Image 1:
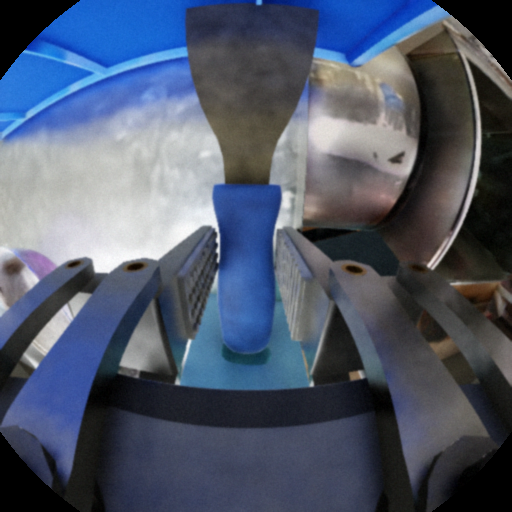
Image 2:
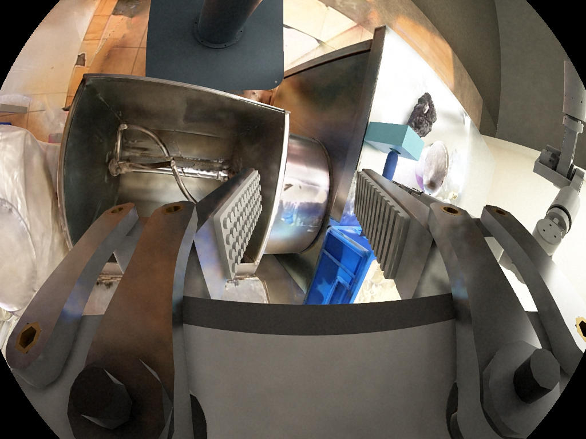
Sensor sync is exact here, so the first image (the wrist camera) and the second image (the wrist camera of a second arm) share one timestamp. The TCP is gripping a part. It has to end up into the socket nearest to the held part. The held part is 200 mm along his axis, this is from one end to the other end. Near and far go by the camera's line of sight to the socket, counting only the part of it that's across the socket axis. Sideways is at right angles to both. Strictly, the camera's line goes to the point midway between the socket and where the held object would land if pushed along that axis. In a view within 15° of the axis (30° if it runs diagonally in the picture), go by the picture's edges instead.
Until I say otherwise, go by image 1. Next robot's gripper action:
Swing the part's rear end 8 degrees right, pivoting on its leading end. Move the part 1.9 mm closer to the camera. Then guide it straight in.
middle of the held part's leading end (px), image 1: (246,349)
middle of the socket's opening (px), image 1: (246,352)
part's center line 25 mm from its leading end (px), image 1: (246,323)
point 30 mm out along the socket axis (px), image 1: (253,321)
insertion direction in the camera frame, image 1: [-0.16, 0.89, 0.42]
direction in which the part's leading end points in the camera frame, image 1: [-0.02, 0.90, 0.44]
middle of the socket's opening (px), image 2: (395,151)
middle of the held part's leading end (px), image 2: (394,151)
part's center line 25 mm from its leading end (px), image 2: (391,162)
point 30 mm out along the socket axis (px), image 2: (390,163)
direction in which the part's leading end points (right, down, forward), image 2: [0.23, -0.93, -0.29]
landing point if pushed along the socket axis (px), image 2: (394,150)
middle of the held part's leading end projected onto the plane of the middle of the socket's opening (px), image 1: (246,350)
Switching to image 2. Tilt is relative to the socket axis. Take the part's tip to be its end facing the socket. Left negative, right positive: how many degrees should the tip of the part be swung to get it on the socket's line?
5°
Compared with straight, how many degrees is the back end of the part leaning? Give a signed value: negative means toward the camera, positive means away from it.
+6°
